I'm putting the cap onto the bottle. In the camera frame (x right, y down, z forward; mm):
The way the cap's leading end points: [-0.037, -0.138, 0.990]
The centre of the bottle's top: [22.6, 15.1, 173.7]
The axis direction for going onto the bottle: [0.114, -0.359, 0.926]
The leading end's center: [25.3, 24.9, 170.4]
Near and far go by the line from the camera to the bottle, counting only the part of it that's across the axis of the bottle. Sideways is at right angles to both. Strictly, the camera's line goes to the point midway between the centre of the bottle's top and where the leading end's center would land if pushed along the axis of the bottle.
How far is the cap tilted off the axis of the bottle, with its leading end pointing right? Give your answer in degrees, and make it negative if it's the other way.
-9.5

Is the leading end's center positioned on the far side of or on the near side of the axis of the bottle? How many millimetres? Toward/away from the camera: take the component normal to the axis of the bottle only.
8.2 mm to the far side

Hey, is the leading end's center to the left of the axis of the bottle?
no

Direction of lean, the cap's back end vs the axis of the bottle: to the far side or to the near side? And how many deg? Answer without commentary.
12.7° to the near side
